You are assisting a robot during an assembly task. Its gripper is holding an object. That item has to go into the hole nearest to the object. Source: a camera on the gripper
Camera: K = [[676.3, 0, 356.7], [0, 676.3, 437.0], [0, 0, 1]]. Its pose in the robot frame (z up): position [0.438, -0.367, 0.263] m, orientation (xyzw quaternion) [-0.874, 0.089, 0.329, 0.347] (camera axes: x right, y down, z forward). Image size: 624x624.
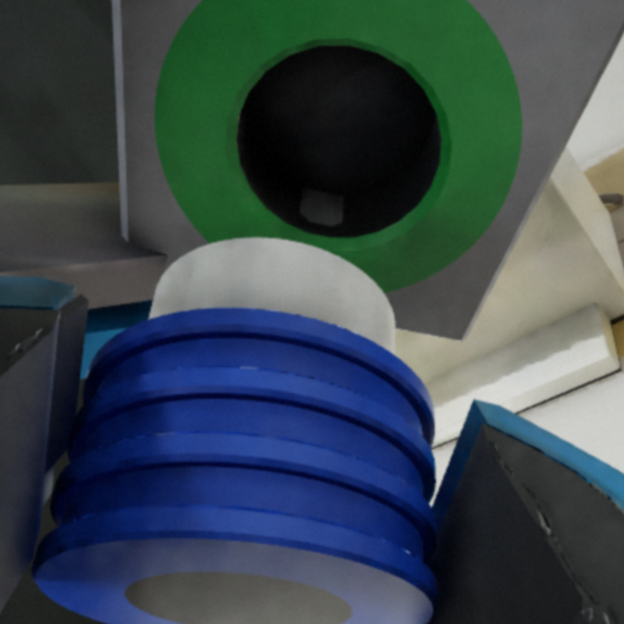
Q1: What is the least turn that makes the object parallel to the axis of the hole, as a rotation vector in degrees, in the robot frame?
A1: [-5, -1, 7]
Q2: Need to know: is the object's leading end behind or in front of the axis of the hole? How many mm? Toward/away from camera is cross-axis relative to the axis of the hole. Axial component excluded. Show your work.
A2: Leading end at (276, 320), hole at (337, 157)
Gap along the axis ≈ 34.1 mm
Pushed straight in, it lands at (292, 177)
Its miss has a component of 24.3 px away from the viewer
Scale that way ≈ 5.6 px/mm
Offset = 24.3 / 5.6 = 4.3 mm
So: 4.3 mm behind
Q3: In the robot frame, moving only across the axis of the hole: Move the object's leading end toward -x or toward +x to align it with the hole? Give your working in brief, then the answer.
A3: Move to the right ≈ 7.2 mm, along [0.69, 0.08, -0.72]
Move away from the viewer ≈ -4.3 mm, along [-0.73, 0.08, -0.68]
x: 7.2 × 0.69 + -4.3 × -0.73 = 8.1 mm
So: +x
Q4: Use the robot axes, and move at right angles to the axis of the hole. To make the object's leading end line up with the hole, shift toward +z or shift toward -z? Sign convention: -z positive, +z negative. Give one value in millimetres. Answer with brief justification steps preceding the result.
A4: Move to the right ≈ 7.2 mm, along [0.69, 0.08, -0.72]
Move away from the viewer ≈ -4.3 mm, along [-0.73, 0.08, -0.68]
z: 7.2 × -0.72 + -4.3 × -0.68 = -2.3 mm
So: 2.3
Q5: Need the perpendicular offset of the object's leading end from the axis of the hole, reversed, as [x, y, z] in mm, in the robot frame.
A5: [8.1, 0.2, -2.2]
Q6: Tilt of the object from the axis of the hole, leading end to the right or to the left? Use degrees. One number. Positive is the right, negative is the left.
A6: 1
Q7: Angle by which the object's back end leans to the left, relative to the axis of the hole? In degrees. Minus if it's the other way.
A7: 1
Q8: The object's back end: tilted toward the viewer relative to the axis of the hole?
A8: No
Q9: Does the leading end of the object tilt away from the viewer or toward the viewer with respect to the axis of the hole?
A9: Toward
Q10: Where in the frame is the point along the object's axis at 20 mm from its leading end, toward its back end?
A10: (260, 450)
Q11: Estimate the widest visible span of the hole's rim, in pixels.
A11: 216
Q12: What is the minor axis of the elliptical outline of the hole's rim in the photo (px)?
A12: 200
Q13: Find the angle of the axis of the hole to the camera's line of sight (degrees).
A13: 31
